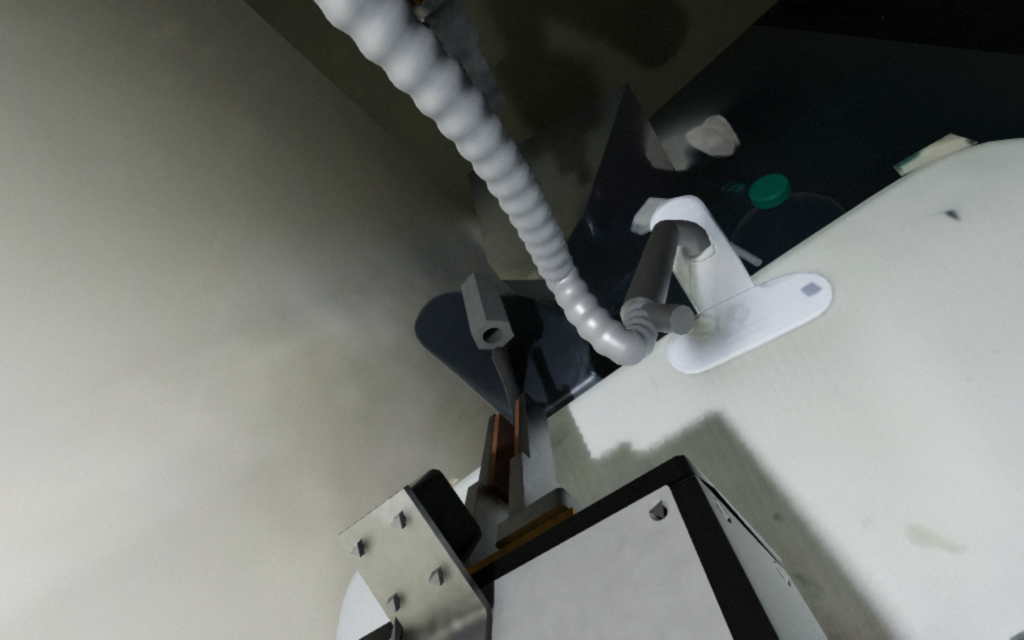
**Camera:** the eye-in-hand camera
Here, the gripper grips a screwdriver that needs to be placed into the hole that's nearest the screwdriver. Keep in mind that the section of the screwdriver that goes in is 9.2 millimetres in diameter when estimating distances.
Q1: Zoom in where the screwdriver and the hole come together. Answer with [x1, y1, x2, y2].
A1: [460, 310, 560, 410]
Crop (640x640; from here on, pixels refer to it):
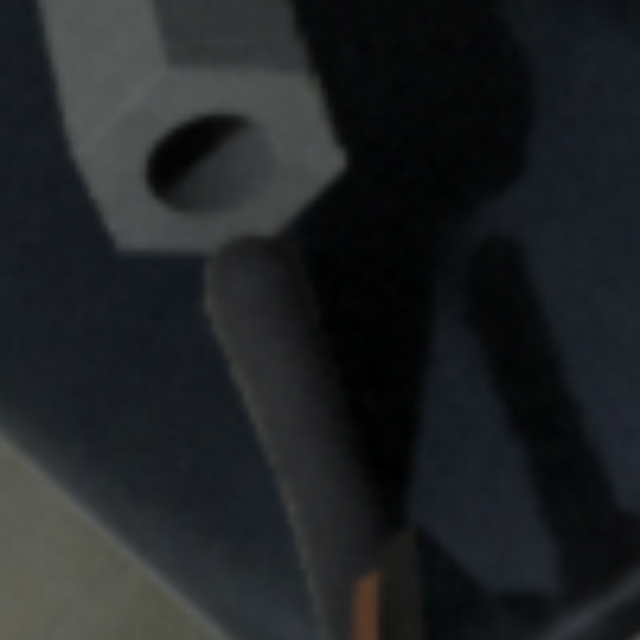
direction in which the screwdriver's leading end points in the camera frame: [-0.30, -0.70, 0.64]
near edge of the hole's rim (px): [199, 116]
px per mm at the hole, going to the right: 10.4
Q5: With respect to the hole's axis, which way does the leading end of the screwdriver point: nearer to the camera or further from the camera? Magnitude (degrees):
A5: nearer, 7°
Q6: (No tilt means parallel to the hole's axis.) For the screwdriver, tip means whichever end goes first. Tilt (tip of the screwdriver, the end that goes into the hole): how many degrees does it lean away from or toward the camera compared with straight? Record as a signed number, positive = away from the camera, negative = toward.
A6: -7°
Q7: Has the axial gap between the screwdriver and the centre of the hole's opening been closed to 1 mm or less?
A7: no
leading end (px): [239, 251]
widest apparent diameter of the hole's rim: 137 px
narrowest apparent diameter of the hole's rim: 98 px
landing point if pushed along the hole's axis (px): [215, 163]
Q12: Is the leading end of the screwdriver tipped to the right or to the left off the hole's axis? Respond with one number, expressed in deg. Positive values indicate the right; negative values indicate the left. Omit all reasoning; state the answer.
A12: -4
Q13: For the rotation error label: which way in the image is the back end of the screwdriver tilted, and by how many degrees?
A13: Right, 4°
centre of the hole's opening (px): [213, 164]
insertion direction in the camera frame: [-0.22, -0.64, 0.74]
